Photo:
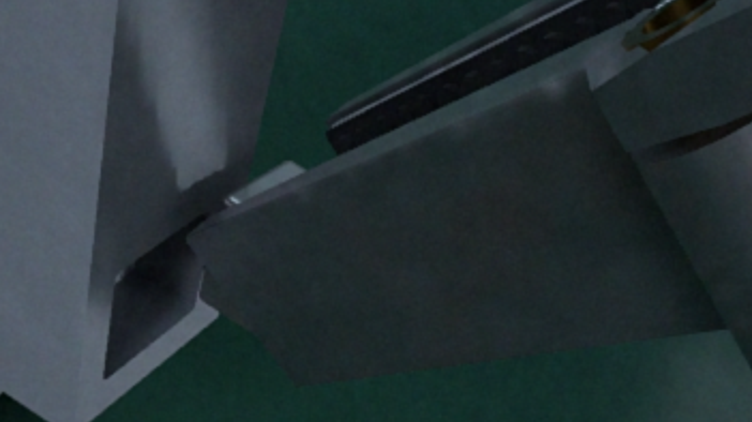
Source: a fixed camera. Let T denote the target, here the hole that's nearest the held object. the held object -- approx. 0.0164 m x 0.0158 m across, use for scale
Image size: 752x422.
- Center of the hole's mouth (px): (159, 293)
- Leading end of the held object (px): (245, 225)
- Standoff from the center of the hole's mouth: 4.0 mm
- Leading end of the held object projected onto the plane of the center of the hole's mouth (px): (219, 209)
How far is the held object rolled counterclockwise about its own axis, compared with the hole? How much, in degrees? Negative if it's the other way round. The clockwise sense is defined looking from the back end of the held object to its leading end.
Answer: -5
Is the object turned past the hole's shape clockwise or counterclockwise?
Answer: clockwise
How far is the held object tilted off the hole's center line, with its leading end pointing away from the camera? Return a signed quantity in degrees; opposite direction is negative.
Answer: 1
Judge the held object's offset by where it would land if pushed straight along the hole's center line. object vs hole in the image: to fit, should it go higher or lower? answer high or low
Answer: low
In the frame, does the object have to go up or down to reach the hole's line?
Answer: It has to go down in the frame.
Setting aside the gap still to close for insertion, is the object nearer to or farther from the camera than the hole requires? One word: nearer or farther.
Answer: farther
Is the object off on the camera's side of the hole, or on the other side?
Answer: the other side
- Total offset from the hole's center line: 13.1 mm
